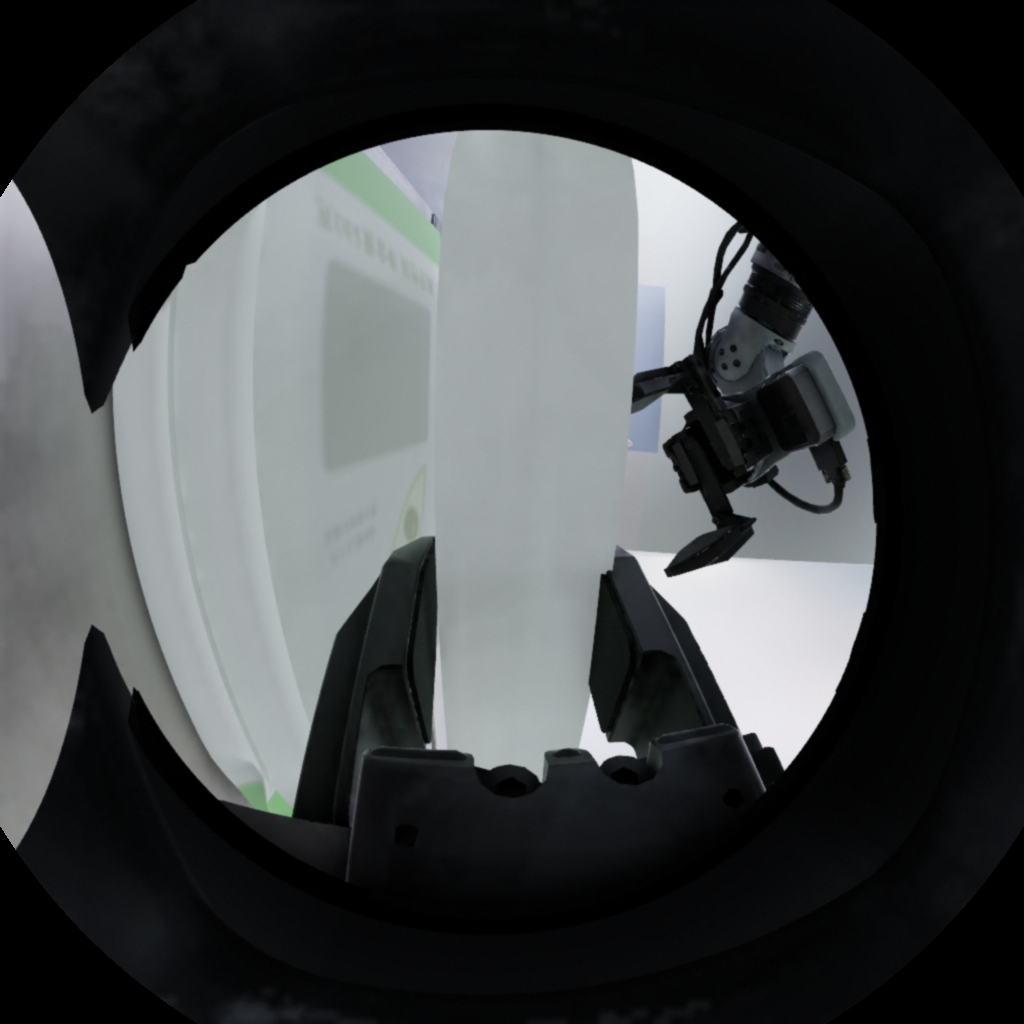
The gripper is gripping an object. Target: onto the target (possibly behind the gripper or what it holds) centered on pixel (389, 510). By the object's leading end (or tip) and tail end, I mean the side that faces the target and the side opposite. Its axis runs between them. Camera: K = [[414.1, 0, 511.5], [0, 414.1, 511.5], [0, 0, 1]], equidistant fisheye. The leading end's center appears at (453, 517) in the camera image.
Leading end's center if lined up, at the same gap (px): (455, 516)
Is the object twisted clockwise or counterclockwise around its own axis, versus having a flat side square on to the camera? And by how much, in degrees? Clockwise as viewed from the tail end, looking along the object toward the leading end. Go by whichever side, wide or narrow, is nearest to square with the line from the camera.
19° counterclockwise
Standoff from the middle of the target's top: 25.3 mm
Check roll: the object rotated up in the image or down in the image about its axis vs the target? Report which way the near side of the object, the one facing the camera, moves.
Down
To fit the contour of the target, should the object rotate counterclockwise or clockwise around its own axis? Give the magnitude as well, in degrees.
2° clockwise
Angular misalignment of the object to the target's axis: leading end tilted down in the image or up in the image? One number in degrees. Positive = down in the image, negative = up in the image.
4
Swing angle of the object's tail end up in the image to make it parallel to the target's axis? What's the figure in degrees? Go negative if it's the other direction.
-4
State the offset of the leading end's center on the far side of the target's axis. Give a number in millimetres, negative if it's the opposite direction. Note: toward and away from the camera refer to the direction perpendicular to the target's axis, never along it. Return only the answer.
-2.7
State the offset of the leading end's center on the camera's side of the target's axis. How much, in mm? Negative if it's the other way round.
2.7
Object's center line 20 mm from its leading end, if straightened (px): (511, 521)
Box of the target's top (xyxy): [271, 183, 448, 816]
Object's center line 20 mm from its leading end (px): (511, 517)
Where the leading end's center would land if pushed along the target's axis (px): (386, 511)
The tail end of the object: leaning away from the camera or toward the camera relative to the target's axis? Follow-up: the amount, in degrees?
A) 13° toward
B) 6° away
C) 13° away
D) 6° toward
C
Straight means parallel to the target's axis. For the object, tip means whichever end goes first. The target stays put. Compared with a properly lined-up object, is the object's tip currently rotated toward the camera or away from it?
The tip is rotated 13° toward the camera.
